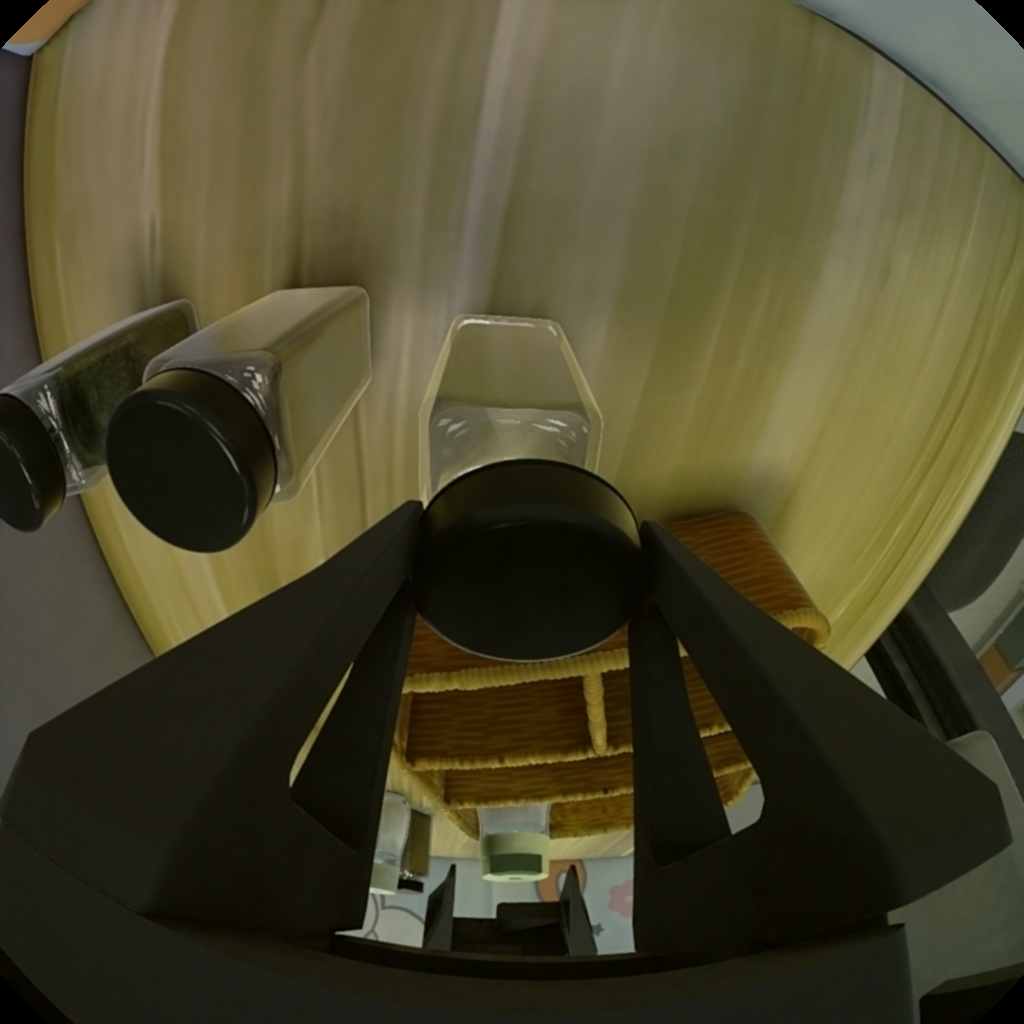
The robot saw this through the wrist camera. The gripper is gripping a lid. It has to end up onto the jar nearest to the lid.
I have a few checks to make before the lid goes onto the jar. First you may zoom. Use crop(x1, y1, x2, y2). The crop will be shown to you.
crop(310, 270, 750, 710)
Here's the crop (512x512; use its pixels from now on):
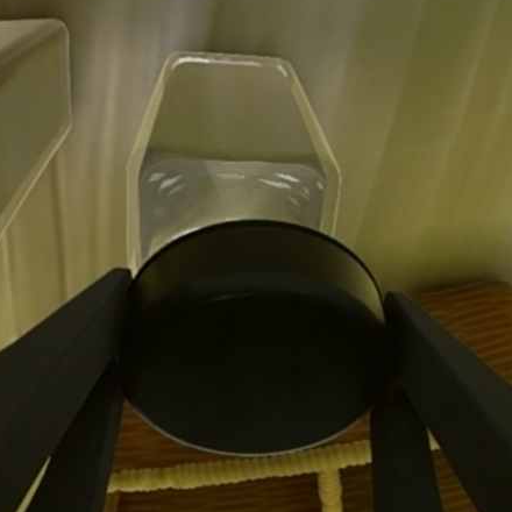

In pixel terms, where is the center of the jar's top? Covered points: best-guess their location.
[230, 310]

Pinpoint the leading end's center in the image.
[253, 324]

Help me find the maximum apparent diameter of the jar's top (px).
214 px

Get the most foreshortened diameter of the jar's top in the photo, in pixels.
166 px

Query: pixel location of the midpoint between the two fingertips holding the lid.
[257, 307]

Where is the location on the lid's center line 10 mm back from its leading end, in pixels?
[254, 370]

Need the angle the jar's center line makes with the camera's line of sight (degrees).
39 degrees

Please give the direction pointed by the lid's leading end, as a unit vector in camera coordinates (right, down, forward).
[0.00, -0.66, 0.75]

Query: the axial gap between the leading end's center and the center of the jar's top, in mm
4 mm

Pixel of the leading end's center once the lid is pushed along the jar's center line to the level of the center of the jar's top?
[252, 308]

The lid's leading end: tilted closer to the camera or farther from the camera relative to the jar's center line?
closer

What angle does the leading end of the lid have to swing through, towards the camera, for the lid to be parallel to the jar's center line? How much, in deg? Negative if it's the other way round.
-5

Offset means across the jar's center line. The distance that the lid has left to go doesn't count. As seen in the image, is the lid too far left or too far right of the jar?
Too far right

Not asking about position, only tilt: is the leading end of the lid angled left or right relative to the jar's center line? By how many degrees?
right, 1 degree

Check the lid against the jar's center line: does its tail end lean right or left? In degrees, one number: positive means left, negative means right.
1
